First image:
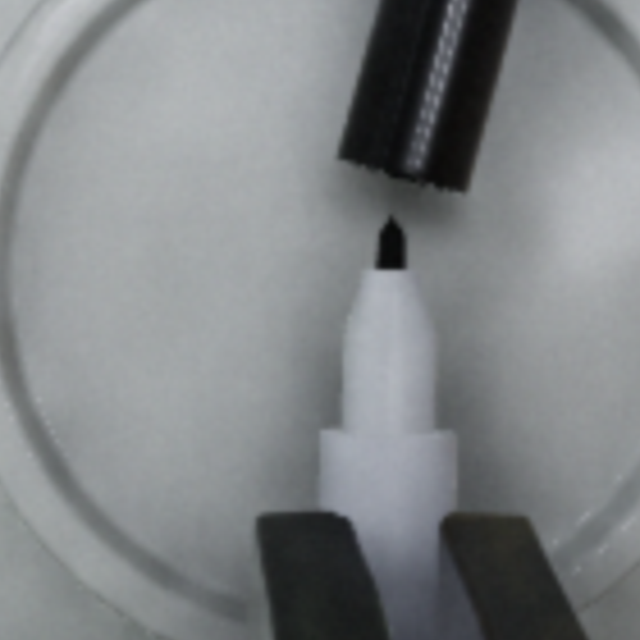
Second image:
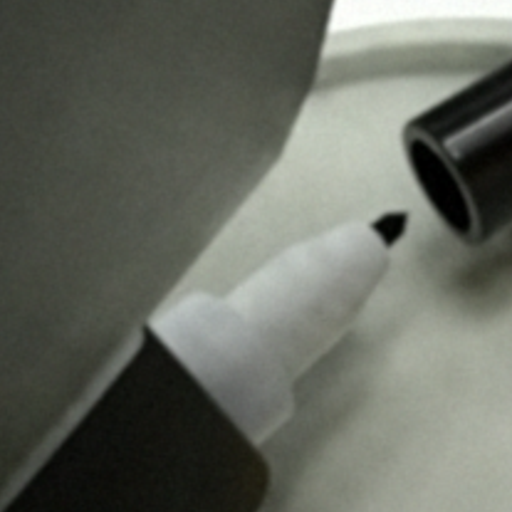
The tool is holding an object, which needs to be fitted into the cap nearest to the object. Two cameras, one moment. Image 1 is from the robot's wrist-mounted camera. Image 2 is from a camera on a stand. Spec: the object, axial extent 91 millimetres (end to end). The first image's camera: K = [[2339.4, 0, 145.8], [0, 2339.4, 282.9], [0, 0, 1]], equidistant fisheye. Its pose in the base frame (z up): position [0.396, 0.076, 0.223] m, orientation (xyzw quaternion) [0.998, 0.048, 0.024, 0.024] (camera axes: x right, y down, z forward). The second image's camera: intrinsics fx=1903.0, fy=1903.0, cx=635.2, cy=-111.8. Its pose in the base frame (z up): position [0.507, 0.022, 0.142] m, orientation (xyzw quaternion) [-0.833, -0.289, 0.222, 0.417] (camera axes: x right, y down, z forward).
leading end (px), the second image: (409, 211)
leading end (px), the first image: (391, 214)
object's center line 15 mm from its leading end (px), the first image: (388, 418)
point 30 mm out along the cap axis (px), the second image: (43, 427)
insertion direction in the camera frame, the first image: [0.26, -0.96, -0.04]
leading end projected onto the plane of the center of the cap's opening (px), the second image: (442, 190)

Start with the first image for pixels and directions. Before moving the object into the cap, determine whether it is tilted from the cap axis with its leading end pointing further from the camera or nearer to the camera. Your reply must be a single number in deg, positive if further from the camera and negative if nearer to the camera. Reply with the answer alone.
+1

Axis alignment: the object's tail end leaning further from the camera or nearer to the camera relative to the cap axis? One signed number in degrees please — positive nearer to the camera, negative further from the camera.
+1
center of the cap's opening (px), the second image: (440, 185)
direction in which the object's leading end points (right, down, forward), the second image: [0.61, -0.47, 0.64]
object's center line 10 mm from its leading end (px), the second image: (305, 299)
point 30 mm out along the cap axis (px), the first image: (291, 570)
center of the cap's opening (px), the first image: (401, 178)
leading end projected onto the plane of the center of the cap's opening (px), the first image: (401, 178)

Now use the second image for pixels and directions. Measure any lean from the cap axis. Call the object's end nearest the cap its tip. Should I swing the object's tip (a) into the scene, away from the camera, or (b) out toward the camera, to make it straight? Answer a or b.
b

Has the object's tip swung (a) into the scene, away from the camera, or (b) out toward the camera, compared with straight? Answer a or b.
a
